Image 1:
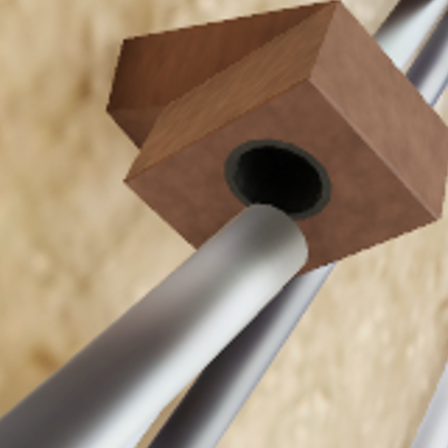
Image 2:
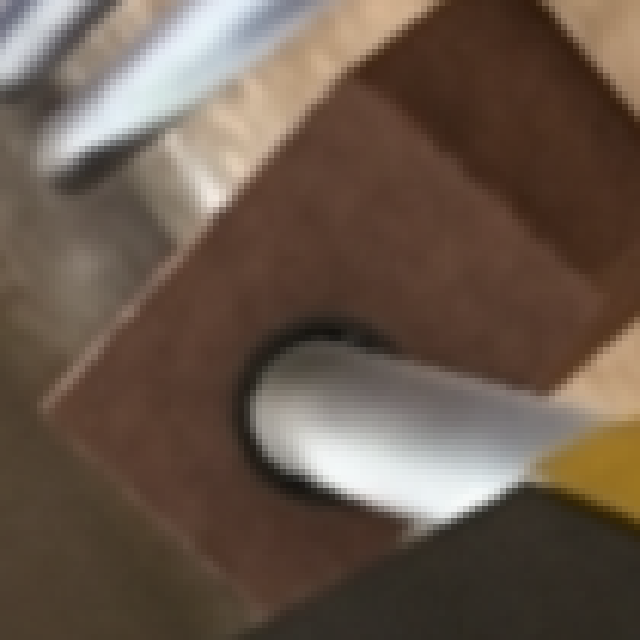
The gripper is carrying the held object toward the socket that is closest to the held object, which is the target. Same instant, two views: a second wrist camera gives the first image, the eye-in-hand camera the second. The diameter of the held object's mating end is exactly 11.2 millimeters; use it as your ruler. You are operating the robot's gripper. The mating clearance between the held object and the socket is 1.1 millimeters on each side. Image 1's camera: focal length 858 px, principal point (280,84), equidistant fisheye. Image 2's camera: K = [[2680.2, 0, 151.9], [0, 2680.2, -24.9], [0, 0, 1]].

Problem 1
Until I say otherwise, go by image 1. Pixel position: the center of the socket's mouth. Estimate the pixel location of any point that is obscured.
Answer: (277,181)

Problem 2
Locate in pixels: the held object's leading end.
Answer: (272,239)

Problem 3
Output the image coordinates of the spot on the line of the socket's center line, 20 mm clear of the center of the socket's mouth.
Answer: (238,284)

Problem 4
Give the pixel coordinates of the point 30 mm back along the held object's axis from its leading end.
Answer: (131,370)

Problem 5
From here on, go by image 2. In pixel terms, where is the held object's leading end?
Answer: (315,408)

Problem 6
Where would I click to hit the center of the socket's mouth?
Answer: (327,410)

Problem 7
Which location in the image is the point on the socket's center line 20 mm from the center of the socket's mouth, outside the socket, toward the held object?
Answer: (354,417)

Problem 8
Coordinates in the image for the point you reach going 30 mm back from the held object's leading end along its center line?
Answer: (492,466)

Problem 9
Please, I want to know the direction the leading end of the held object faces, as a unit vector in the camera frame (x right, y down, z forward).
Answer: [-0.36, 0.01, 0.93]

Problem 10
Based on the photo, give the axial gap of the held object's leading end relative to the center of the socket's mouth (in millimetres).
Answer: 10.6 mm

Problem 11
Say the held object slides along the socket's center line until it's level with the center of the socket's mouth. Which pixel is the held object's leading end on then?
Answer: (303,405)

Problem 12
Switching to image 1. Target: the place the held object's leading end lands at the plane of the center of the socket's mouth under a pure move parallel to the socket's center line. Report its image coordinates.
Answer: (290,187)

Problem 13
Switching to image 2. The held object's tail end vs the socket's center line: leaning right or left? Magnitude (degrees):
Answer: right, 19°

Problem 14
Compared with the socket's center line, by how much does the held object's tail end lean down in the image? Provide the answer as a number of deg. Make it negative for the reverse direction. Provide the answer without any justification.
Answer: +6

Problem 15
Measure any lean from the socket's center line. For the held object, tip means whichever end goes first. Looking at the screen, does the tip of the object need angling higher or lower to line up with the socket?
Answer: Lower
